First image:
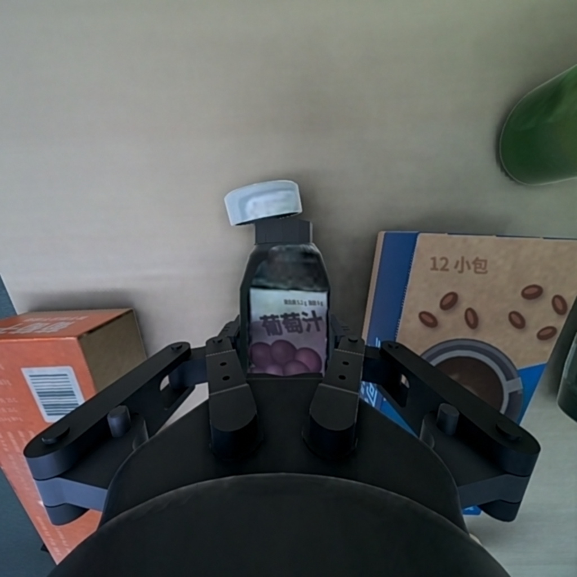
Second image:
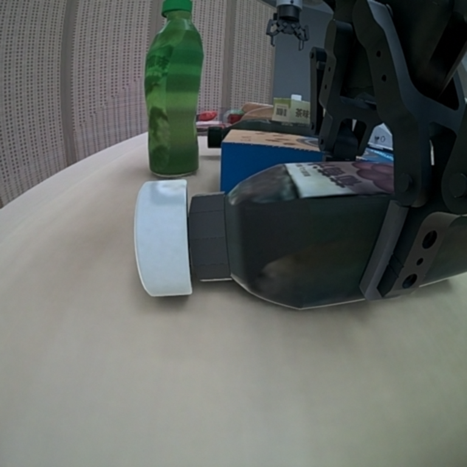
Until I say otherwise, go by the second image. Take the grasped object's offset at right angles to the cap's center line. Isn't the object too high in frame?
No
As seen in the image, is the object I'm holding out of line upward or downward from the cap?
downward
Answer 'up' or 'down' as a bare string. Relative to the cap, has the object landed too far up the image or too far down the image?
down
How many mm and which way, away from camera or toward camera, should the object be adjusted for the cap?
10.7 mm toward the camera.
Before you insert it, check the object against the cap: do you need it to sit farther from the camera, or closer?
Closer
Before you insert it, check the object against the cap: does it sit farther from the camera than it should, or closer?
Farther
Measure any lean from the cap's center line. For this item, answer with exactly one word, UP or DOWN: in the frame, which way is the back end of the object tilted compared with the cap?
UP
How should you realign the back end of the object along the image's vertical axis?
Tilt it down
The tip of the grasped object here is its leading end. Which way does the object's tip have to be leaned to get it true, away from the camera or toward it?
Toward
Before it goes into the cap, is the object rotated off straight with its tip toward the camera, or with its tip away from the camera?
It's rotated with its tip away from the camera.
